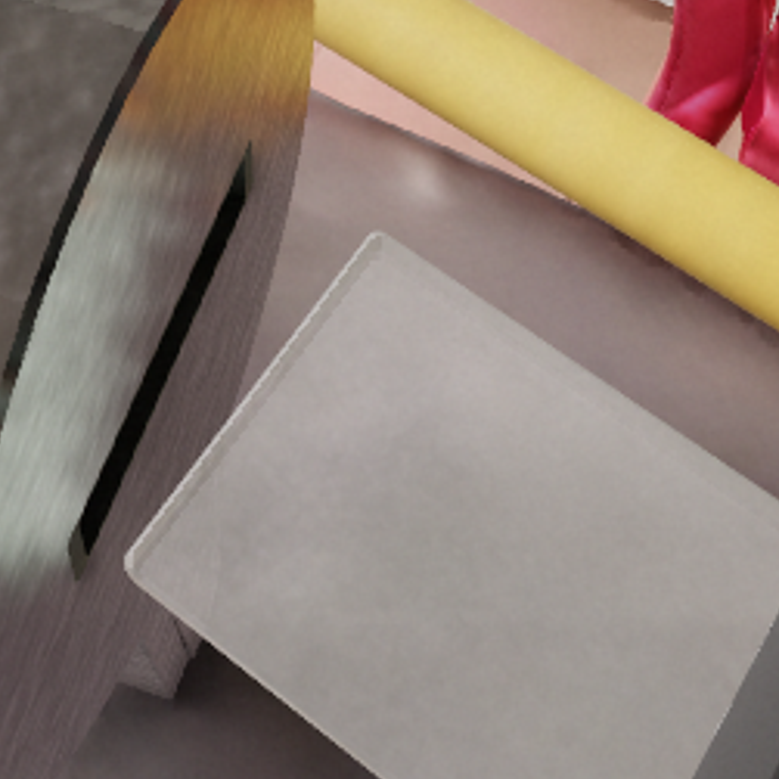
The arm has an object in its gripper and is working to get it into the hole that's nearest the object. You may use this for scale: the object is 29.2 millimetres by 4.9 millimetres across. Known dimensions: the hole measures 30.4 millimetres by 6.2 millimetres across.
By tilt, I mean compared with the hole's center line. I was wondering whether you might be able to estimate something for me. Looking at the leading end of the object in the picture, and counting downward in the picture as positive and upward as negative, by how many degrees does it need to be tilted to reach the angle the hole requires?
+18°

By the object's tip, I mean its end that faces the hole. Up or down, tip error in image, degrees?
Up 18°

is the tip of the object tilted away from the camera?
yes

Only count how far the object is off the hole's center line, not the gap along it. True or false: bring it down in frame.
False

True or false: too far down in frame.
True

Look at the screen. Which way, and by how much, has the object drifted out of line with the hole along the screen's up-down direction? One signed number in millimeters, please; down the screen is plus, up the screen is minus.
+1.5 mm
